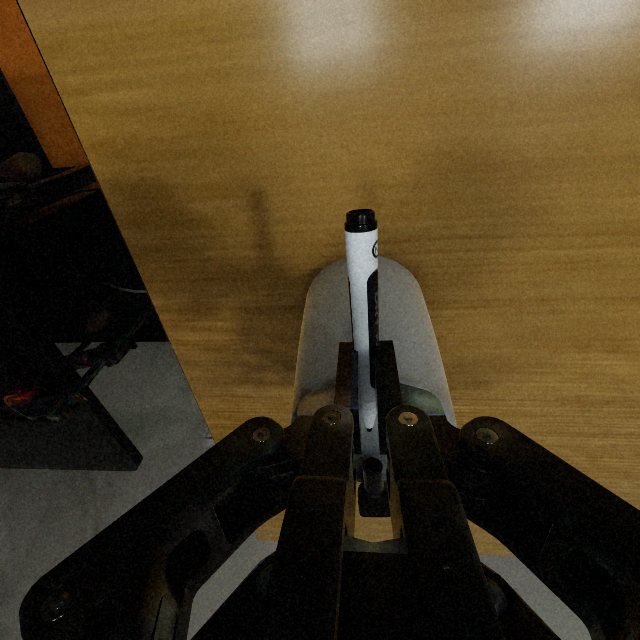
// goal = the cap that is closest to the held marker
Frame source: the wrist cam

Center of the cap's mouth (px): (372, 466)
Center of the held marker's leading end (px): (369, 432)
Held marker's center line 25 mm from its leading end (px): (367, 388)
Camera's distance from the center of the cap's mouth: 18.1 cm
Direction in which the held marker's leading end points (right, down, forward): [0.10, 0.88, 0.47]
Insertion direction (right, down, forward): [0.13, 0.80, 0.58]
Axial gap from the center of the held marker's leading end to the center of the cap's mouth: 27.3 mm
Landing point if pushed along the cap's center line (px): (371, 465)
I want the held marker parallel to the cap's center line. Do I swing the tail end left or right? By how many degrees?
Left, 1°
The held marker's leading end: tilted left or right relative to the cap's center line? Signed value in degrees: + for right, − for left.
-1
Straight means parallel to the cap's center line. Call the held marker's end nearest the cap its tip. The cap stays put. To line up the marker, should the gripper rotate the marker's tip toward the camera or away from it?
Rotate the tip 8° away from the camera.
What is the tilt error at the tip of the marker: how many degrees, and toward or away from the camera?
8° toward the camera
